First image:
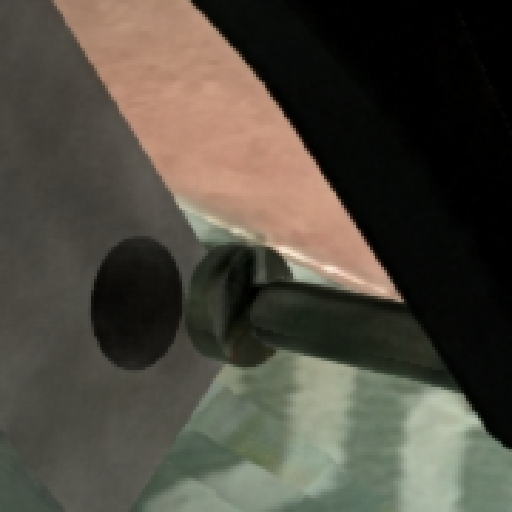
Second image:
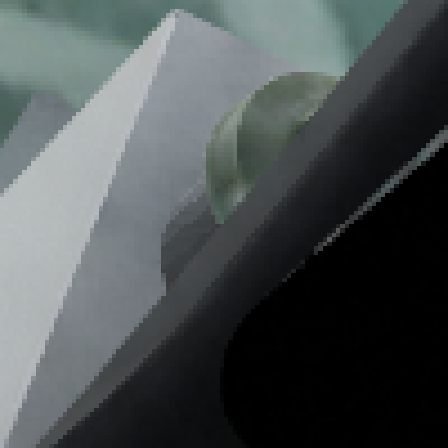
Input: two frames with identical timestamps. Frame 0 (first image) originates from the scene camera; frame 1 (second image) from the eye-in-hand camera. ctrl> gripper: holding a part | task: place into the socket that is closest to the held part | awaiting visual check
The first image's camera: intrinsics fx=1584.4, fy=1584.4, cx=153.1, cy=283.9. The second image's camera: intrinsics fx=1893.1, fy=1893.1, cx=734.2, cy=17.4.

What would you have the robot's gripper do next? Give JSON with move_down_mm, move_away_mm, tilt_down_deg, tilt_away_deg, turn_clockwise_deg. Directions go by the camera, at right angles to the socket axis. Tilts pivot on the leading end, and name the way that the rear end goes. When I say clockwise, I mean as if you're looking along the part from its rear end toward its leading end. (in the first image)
{"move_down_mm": 0.9, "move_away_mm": -2.4, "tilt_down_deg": -6, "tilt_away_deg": 2, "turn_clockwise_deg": 0}
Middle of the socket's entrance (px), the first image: (138, 303)
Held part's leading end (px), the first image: (219, 299)
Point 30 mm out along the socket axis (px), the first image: (443, 331)
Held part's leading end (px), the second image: (285, 188)
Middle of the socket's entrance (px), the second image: (263, 265)
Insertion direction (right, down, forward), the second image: [-0.58, 0.40, 0.71]
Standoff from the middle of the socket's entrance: 6.9 mm
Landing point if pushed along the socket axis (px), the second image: (233, 230)
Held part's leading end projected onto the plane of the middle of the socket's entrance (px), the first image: (157, 294)
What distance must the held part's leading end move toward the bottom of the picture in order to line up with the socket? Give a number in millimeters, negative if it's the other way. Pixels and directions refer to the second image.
+1.6
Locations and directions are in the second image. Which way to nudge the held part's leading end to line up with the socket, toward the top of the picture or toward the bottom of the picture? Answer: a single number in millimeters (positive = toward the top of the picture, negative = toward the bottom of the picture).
-1.6
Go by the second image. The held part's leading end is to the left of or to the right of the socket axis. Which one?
Left
